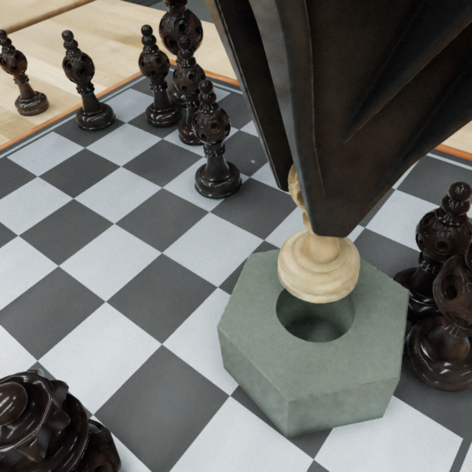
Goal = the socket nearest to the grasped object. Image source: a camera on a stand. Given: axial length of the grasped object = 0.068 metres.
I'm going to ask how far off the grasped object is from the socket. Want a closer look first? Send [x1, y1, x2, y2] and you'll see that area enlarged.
[240, 220, 400, 380]
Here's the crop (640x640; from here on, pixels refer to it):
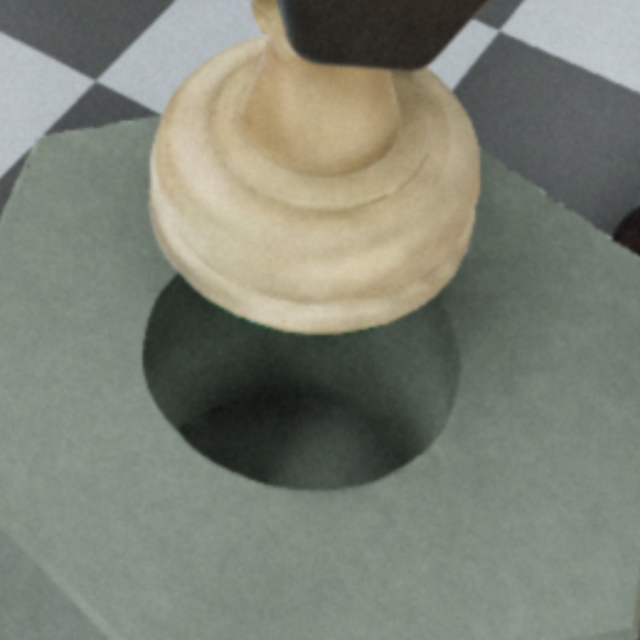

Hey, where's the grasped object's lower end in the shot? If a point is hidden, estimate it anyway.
(307, 209)

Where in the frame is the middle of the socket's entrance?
(299, 350)

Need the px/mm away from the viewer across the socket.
8.7

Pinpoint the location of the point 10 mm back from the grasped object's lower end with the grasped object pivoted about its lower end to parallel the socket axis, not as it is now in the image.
(315, 135)

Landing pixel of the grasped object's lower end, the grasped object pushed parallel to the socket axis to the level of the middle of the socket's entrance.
(295, 314)

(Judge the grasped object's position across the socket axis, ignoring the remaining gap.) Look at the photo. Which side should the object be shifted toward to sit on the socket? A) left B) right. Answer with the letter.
B

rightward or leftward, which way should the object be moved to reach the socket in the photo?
rightward

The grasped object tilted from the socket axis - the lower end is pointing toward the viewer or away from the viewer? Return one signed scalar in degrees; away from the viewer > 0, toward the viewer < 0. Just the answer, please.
0.9

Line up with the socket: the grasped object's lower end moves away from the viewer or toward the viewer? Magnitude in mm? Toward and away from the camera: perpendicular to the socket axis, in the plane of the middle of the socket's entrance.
toward, 4.1 mm

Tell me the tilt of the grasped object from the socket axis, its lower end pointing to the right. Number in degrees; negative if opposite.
-0.1

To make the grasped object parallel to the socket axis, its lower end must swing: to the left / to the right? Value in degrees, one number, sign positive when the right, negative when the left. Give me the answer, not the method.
0.1

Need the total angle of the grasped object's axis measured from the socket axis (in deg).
0.9°
